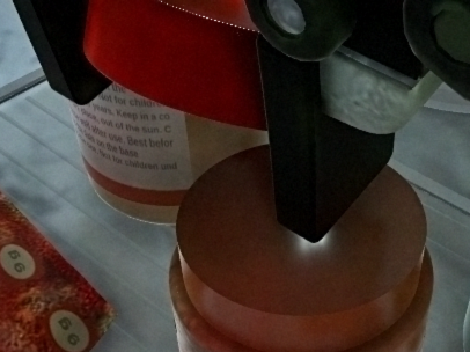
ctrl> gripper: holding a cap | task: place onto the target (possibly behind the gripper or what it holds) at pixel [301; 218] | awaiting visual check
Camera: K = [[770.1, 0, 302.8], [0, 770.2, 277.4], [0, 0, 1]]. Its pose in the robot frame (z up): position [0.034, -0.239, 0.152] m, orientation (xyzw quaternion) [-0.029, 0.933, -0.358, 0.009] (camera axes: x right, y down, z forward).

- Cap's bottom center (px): (227, 76)
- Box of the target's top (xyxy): [175, 140, 427, 316]
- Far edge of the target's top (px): (294, 140)
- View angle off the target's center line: 46°
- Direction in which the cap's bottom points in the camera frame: [-0.25, 0.84, 0.49]
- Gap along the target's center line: 15 mm
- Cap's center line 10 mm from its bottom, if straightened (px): (223, 18)
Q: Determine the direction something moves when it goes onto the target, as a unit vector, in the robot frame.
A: [0.00, 0.00, -1.00]
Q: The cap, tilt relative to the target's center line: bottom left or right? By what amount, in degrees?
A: 15° left
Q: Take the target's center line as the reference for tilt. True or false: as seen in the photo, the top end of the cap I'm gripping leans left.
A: False
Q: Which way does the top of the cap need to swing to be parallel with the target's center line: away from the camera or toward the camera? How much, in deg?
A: 17° toward
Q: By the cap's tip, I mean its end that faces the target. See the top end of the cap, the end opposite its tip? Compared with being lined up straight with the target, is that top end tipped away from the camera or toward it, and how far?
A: Away from the camera, 17 degrees.
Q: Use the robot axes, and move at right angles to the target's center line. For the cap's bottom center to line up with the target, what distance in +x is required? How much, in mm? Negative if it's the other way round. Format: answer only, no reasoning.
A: -13
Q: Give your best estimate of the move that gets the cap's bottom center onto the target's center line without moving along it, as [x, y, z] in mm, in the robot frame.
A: [-12.8, 16.1, 0.0]
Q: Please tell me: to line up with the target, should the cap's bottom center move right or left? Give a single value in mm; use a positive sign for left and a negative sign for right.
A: -11
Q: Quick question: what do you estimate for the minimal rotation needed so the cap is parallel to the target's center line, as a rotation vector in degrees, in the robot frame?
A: [-18, 14, 0]
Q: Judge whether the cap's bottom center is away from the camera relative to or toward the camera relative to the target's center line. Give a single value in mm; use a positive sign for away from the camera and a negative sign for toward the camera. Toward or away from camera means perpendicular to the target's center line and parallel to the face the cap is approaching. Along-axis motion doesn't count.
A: +18
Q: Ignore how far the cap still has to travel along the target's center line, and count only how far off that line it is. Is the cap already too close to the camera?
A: No
